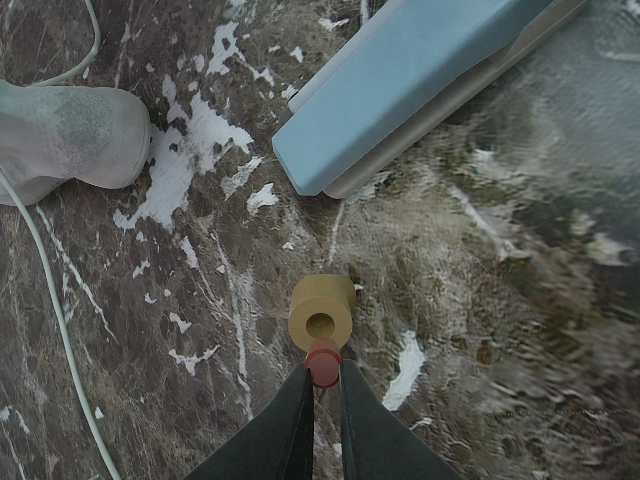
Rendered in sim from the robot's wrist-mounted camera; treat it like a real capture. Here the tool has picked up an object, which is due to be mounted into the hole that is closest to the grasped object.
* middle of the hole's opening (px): (320, 326)
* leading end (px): (323, 352)
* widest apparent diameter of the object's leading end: 32 px
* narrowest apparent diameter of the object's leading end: 31 px
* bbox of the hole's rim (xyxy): [305, 312, 334, 339]
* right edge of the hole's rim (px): (335, 325)
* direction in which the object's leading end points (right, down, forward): [0.01, 0.12, 0.99]
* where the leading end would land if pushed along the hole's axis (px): (322, 325)
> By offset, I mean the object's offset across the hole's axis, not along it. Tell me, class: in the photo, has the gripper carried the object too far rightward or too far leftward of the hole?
It has carried it too far rightward.
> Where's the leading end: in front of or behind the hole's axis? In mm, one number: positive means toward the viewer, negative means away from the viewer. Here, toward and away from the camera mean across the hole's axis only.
0.2
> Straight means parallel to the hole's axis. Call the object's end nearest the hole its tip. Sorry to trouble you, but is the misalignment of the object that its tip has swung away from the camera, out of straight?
Yes
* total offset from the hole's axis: 0.8 mm
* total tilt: 21.6°
